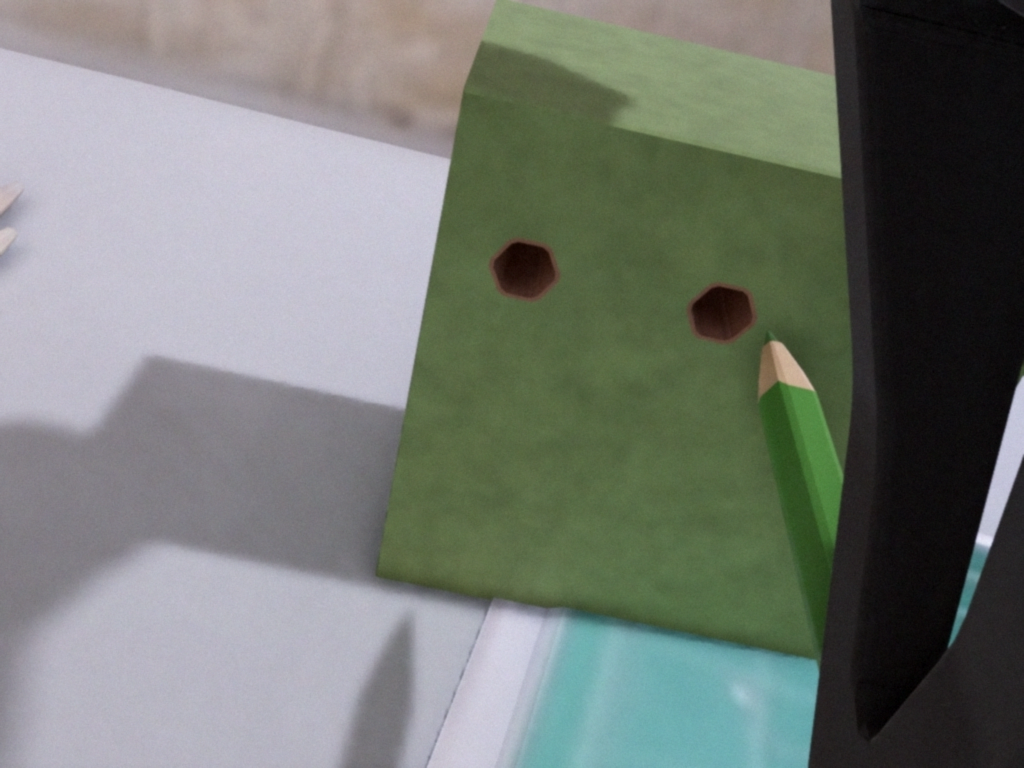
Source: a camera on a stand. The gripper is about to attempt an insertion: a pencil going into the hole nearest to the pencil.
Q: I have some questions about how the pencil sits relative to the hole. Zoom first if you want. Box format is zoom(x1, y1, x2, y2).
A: zoom(680, 230, 910, 460)
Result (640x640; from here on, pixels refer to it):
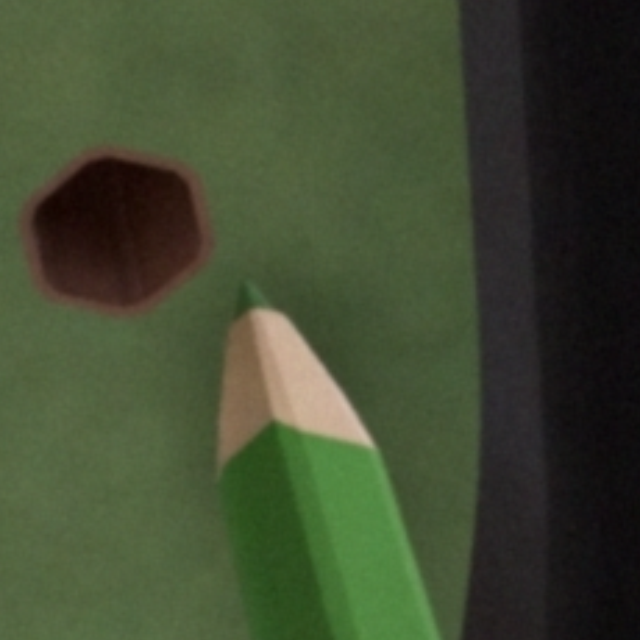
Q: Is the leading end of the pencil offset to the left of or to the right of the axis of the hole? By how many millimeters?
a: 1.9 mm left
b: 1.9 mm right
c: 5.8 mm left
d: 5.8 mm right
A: d
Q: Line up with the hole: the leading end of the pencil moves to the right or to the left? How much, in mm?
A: left, 5.8 mm
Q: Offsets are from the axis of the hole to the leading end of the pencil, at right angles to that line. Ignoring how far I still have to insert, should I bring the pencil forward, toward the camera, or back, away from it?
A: I should bring it forward.
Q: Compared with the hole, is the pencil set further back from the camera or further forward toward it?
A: Further back
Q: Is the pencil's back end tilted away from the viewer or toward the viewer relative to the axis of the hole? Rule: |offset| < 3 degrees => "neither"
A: neither
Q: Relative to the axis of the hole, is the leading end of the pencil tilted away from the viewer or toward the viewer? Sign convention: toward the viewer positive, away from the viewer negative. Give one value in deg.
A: -1
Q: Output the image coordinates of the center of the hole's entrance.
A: (116, 233)
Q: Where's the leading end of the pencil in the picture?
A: (245, 283)
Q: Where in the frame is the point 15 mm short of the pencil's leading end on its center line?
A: (287, 439)
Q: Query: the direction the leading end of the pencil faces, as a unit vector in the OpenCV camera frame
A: [0.08, -0.53, 0.85]
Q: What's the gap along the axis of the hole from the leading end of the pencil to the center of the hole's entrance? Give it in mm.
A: 3.3 mm
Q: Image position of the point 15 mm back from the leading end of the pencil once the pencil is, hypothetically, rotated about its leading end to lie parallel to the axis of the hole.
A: (288, 444)
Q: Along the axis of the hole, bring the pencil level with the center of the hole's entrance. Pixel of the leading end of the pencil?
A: (236, 252)
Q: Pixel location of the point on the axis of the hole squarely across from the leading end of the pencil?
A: (122, 264)
